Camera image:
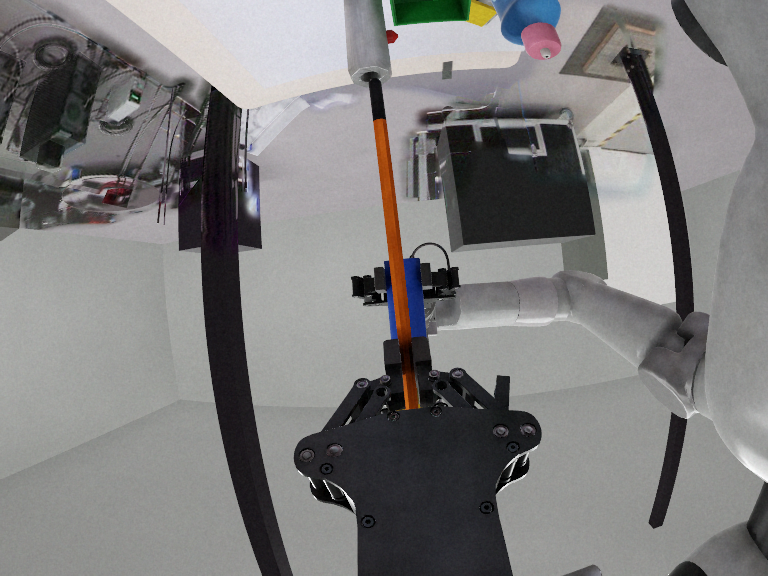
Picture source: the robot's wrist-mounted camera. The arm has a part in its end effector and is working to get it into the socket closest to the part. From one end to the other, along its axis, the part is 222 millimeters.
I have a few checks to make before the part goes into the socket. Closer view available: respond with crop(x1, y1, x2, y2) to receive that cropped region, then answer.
crop(320, 30, 420, 130)
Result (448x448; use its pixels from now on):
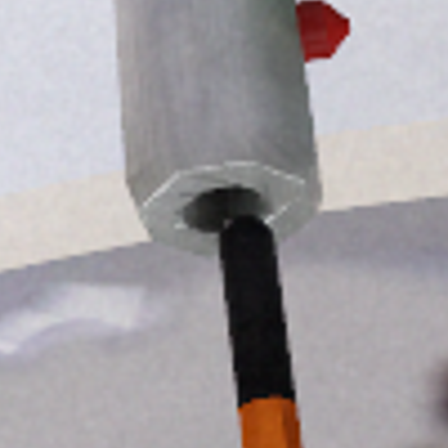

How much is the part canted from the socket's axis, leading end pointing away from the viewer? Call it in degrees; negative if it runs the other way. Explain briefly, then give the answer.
Leading end at (243, 221)
20 mm back along its center line: (260, 355)
If it were straight, that would be at (257, 352)
The difference has a component of 3.0 px away from the viewer
At about 3.92 px/mm, that's 3.0 / 3.92 = 0.8 mm
Its back end leans asin(0.8 / 20) = 2° that way, so its leading end points toward the viewer
So: -2

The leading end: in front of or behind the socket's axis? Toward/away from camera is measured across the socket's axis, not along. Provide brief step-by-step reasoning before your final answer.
Leading end at (243, 221), socket at (228, 212)
Gap along the axis ≈ 3.0 mm
Pushed straight in, it lands at (241, 203)
Its miss has a component of 8.2 px toward the viewer
Scale that way ≈ 4.29 px/mm
Offset = 8.2 / 4.29 = 1.9 mm
So: in front

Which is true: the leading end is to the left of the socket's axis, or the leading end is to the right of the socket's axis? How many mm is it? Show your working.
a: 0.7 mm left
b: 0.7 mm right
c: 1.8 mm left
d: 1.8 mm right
Leading end at (243, 221), socket at (228, 212)
Gap along the axis ≈ 3.0 mm
Pushed straight in, it lands at (241, 203)
Its miss has a component of 14.4 px to the right
Scale that way ≈ 7.98 px/mm
Offset = 14.4 / 7.98 = 1.8 mm
So: d
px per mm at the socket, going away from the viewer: 4.3
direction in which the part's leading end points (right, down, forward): [-0.11, -0.99, -0.05]
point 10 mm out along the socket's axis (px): (234, 275)
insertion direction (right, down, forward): [-0.09, -1.00, -0.01]
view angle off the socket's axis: 55°
